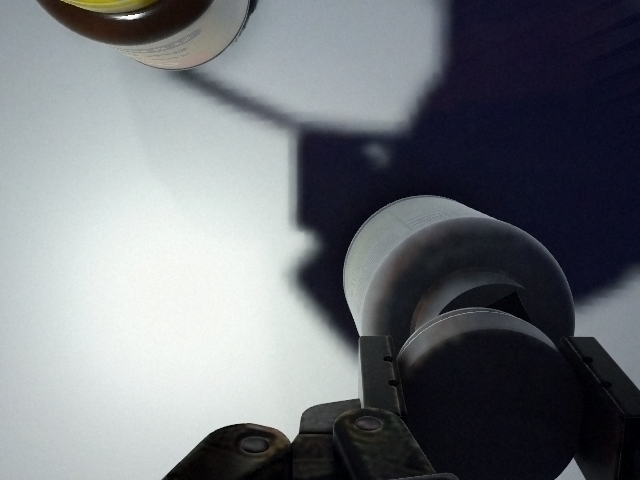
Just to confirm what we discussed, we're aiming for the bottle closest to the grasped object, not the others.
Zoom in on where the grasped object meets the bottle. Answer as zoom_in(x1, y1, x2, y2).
zoom_in(310, 150, 640, 480)
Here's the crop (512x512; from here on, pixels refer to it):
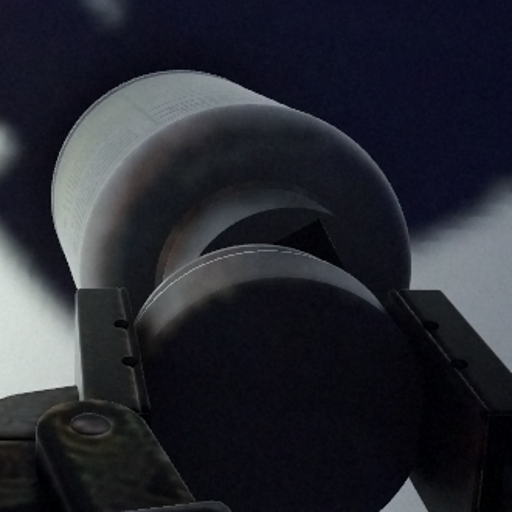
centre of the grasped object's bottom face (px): [252, 364]
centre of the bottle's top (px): [286, 313]
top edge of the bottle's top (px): [290, 206]
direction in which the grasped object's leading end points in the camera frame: [0.02, -0.25, 0.97]
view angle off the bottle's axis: 22.9 degrees
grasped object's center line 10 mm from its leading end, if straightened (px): [270, 389]
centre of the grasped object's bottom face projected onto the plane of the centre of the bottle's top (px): [243, 351]

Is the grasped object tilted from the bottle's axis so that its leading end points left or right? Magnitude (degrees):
3.4 degrees right

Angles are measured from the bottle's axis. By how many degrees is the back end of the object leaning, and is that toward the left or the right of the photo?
3.4°, toward the left.

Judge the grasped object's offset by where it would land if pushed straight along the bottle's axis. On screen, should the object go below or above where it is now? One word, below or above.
above

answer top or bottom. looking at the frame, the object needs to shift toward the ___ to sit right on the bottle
top

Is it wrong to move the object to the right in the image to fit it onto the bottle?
No

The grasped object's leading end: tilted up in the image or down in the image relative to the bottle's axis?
up
